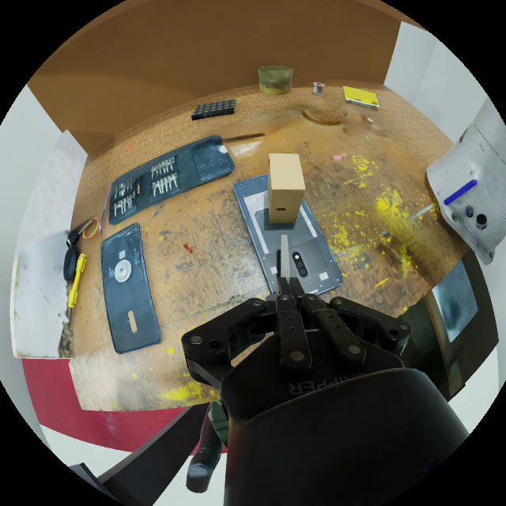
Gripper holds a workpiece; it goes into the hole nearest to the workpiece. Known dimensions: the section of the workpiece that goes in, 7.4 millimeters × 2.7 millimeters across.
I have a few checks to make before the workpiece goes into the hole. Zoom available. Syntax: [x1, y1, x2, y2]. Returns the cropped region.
[240, 180, 340, 280]
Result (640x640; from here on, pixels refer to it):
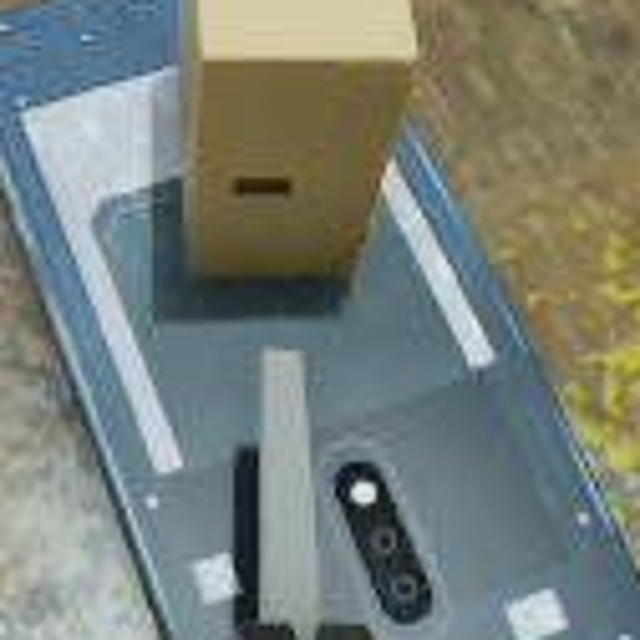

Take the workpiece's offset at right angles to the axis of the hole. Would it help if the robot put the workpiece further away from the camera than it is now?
No

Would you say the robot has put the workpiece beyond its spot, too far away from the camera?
Yes

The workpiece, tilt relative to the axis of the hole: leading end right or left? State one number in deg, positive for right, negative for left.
1

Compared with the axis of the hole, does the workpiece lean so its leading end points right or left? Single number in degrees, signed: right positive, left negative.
1

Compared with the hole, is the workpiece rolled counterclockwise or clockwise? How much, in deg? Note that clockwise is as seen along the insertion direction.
Can't tell exactly from this view: somewhere between 42° clockwise and 5° counterclockwise. I'd look again from closer, or from another side.

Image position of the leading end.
(280, 352)

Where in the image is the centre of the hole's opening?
(263, 187)

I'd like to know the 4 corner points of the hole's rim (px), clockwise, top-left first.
(234, 179), (294, 178), (291, 195), (232, 195)

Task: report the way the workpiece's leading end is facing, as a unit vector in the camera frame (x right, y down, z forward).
[0.02, -0.95, 0.31]

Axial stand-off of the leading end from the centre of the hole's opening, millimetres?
28 mm

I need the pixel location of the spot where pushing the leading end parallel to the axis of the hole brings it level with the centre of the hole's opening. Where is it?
(267, 194)
